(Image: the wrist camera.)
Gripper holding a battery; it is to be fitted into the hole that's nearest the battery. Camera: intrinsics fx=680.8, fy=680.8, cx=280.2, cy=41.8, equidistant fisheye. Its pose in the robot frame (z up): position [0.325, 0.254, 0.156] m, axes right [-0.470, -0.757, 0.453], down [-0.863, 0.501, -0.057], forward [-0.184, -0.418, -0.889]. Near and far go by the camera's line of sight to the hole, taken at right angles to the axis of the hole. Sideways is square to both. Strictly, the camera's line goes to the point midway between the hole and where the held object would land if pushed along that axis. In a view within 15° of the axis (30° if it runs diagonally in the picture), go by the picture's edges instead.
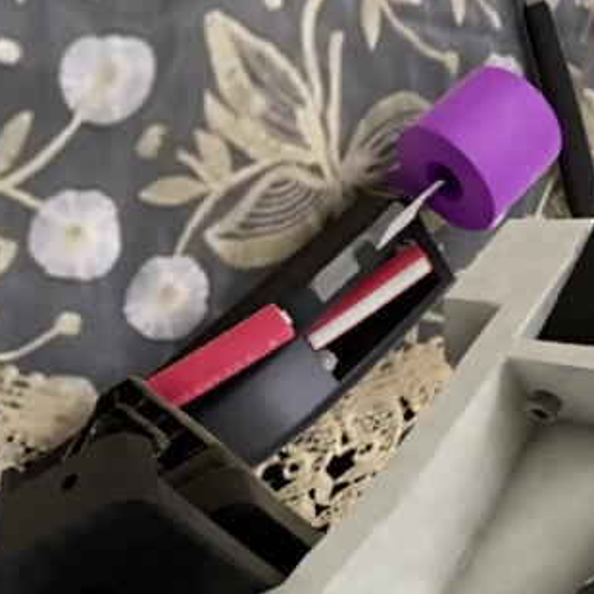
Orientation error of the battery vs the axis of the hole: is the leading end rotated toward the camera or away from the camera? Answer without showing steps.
Toward
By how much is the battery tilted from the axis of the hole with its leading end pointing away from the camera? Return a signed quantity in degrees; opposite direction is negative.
-12
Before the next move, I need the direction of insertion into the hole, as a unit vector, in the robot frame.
[0.00, -1.00, 0.00]
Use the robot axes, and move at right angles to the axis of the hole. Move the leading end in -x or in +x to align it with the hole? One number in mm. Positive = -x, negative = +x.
1
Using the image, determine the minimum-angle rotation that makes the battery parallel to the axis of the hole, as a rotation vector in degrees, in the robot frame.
[14, 0, -1]
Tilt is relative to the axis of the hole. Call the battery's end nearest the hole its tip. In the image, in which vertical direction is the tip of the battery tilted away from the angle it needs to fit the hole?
Down
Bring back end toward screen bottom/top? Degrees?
Toward screen bottom, 6°
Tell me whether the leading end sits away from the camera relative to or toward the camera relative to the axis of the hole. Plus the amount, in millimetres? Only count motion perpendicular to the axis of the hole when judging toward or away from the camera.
Toward, 2 mm
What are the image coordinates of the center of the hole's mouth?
(443,181)
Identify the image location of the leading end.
(287,316)
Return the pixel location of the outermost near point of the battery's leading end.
(287,316)
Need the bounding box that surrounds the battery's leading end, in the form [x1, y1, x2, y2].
[277, 300, 298, 331]
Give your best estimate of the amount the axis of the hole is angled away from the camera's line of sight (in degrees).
62°
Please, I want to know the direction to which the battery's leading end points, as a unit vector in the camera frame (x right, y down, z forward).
[0.83, -0.52, 0.19]
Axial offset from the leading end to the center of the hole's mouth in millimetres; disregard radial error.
61 mm
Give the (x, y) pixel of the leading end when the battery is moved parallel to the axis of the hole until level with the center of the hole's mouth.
(446,179)
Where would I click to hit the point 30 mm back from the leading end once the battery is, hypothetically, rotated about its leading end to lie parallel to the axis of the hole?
(197,387)
